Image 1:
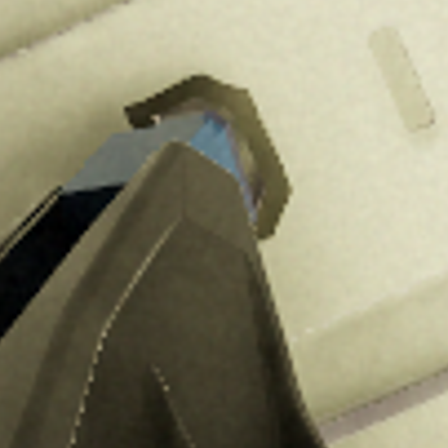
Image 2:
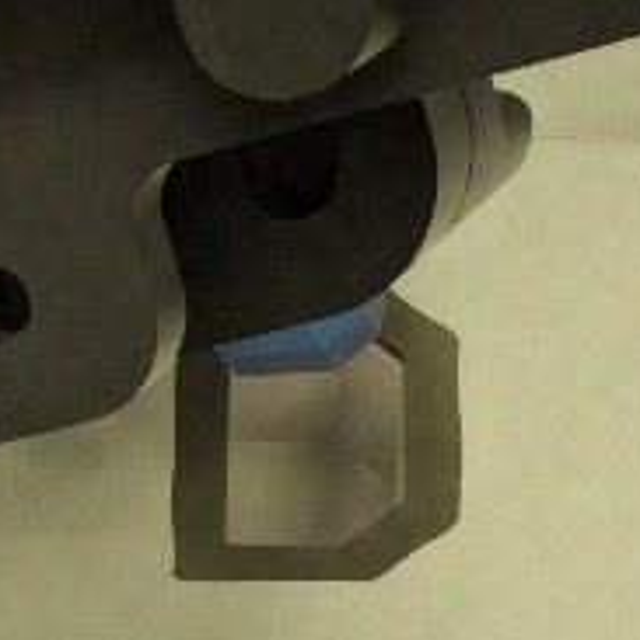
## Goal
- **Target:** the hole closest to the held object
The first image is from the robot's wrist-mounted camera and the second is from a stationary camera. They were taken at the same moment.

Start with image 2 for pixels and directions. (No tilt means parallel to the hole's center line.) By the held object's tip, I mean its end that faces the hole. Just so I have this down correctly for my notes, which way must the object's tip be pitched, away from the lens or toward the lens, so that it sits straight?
Toward
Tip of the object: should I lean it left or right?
Left.
